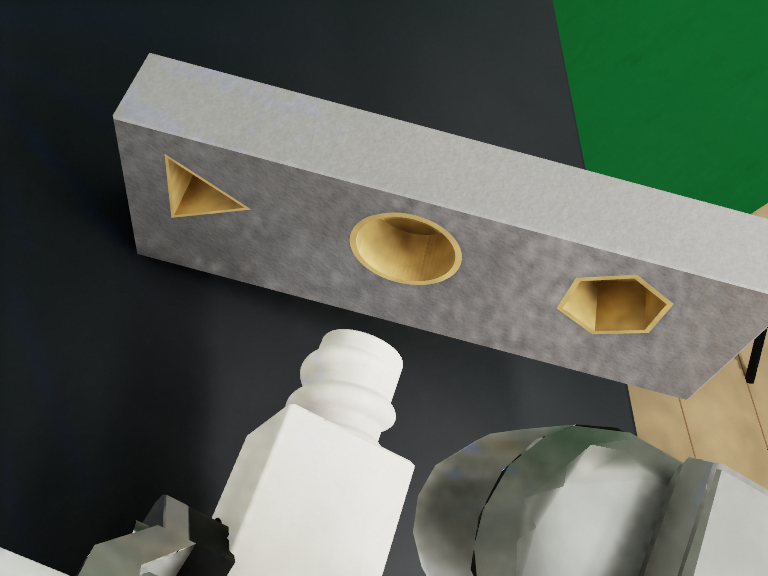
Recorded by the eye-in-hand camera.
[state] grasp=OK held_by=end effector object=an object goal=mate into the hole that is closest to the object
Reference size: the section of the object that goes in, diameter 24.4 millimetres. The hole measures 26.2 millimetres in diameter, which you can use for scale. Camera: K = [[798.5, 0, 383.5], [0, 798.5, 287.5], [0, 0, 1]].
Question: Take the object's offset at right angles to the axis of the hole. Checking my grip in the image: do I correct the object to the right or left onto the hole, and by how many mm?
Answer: Right, 3.9 mm

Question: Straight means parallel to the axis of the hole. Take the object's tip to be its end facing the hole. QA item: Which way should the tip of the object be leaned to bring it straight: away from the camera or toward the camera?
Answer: The tip should be leaned 3° away from the camera.

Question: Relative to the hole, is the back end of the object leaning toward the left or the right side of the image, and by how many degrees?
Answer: Toward the left side, 5 degrees

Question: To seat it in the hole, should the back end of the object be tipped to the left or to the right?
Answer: right

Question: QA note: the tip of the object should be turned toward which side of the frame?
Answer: Left
